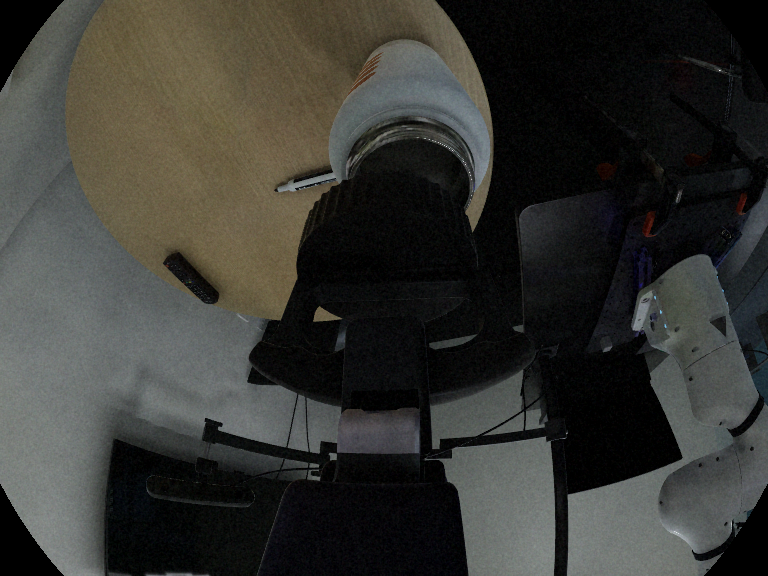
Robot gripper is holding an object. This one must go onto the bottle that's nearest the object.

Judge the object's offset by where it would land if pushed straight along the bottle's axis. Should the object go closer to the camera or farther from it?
Closer

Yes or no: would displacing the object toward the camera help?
Yes

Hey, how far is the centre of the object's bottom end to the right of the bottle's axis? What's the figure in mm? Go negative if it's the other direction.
-10.1

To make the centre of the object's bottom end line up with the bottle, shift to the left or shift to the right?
Right
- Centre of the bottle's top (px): (411, 192)
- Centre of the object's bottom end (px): (387, 242)
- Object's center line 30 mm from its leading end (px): (386, 303)
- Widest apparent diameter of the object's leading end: 166 px
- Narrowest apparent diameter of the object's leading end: 122 px
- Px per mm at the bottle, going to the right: 2.2
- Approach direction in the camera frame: [0.04, -0.81, 0.59]
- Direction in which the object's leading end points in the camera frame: [0.02, -0.80, 0.60]
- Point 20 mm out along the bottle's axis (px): (412, 221)
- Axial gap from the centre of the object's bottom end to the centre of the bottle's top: 25.3 mm
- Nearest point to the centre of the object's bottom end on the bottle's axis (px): (413, 229)
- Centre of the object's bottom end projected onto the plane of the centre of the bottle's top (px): (389, 205)
